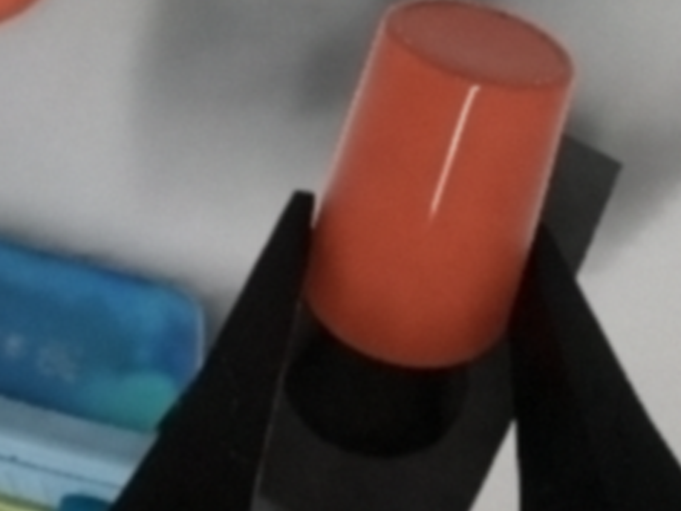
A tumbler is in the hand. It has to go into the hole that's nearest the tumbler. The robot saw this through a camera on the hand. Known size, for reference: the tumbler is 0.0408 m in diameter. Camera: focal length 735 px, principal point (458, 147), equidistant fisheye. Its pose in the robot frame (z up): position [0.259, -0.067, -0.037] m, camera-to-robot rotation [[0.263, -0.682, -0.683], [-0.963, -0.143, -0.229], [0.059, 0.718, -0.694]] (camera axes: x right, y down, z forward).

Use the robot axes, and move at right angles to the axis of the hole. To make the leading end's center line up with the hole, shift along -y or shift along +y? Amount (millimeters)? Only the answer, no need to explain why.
+y, 1.3 mm
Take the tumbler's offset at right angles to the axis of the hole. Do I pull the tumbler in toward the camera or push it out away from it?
Pull it in toward the camera, 4.8 mm.
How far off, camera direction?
4.8 mm too far from the camera.
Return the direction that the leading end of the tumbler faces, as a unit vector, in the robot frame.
[-0.98, 0.01, 0.21]
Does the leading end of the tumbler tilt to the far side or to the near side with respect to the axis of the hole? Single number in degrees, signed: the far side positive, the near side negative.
-11
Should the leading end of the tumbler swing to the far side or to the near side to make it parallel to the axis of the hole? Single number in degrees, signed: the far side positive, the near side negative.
11
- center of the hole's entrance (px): (376, 368)
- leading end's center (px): (407, 285)
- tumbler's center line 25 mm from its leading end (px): (437, 183)
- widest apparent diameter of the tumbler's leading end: 211 px
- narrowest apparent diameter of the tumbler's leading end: 145 px
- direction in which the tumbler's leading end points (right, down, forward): [-0.25, 0.81, 0.52]
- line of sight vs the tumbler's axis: 47°
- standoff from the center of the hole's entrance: 27.1 mm
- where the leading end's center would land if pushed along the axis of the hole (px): (381, 351)
